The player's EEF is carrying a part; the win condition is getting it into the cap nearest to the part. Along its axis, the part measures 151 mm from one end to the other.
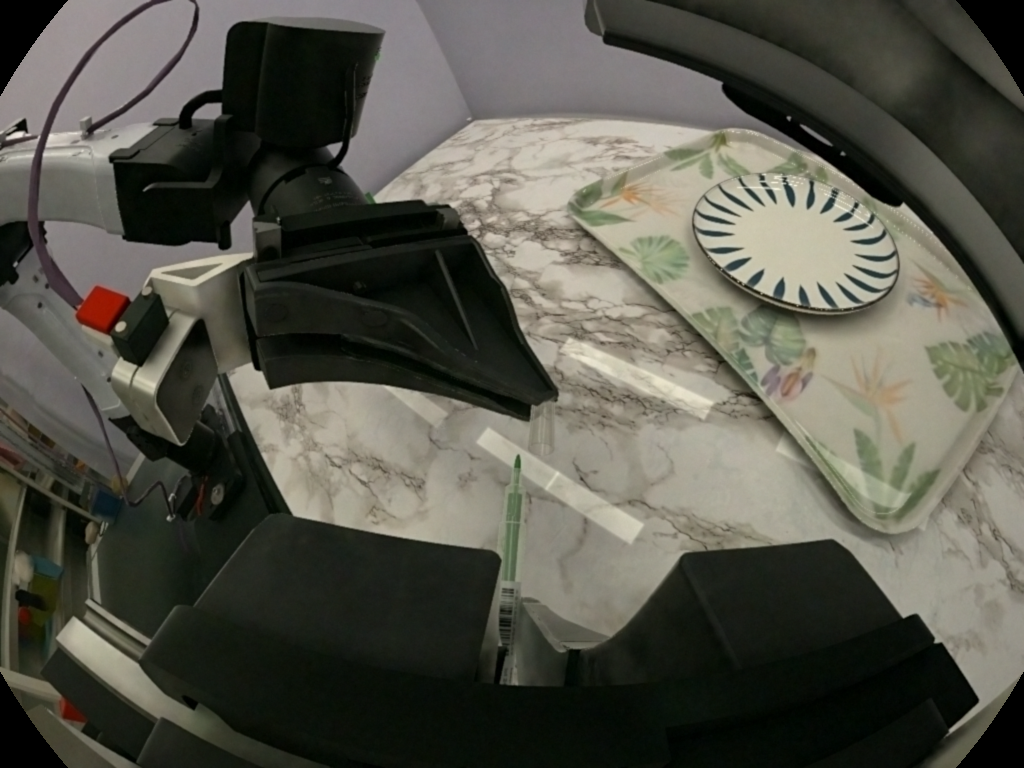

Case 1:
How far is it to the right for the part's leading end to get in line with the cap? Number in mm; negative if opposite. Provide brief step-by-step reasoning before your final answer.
Leading end at (518,453), cap at (541,449)
Gap along the axis ≈ 2.5 mm
Pushed straight in, it lands at (519,448)
Its miss has a component of 22.1 px to the left
Scale that way ≈ 2.59 px/mm
Offset = 22.1 / 2.59 = 8.5 mm
Answer: +8.5

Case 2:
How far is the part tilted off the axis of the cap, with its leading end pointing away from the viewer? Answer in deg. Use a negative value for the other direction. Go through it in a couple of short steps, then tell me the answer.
If it were straight, the part would be seen about 61° from end-on
It's seen about 72° from end-on
Its rear end leans 72 - 61 = 11° away from the viewer, so its leading end points toward the viewer
Answer: -11
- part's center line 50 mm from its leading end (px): (507,585)
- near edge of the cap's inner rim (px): (541,443)
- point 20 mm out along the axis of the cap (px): (538,496)
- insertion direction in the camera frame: [0.09, -0.77, 0.63]
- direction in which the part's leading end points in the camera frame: [0.08, -0.88, 0.46]
